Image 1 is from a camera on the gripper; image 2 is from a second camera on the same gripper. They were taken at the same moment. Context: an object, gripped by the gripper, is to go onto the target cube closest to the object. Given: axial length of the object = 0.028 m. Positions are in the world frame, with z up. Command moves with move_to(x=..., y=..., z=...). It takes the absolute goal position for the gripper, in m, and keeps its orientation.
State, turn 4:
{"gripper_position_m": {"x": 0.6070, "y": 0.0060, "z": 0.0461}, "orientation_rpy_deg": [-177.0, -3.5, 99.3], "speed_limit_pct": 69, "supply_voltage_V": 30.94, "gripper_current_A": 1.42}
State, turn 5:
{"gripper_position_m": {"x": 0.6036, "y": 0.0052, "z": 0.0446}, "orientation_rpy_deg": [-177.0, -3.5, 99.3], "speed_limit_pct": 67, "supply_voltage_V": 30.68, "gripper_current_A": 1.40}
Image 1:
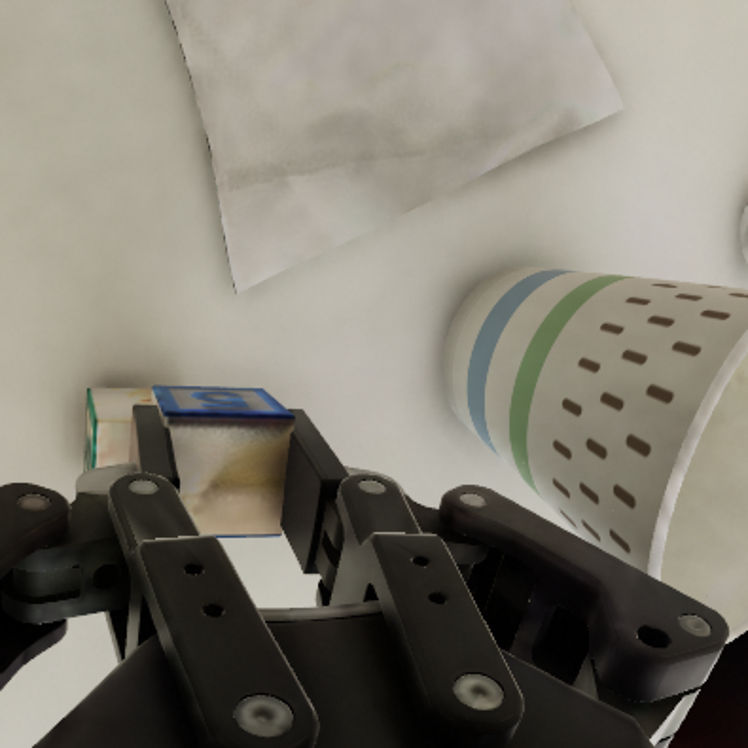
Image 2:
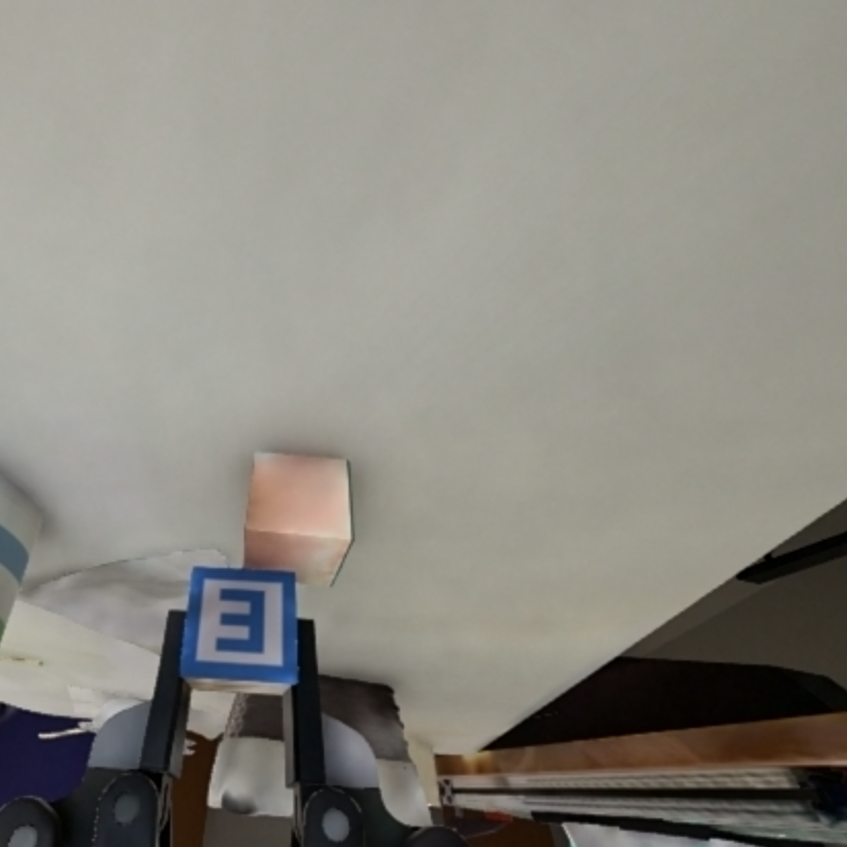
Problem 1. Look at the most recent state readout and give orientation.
[-177.0, -3.5, 99.3]

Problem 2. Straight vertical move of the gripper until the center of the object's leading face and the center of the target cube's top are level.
move_to(x=0.6036, y=0.0052, z=0.0403)

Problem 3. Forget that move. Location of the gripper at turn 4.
{"x": 0.6070, "y": 0.0060, "z": 0.0461}
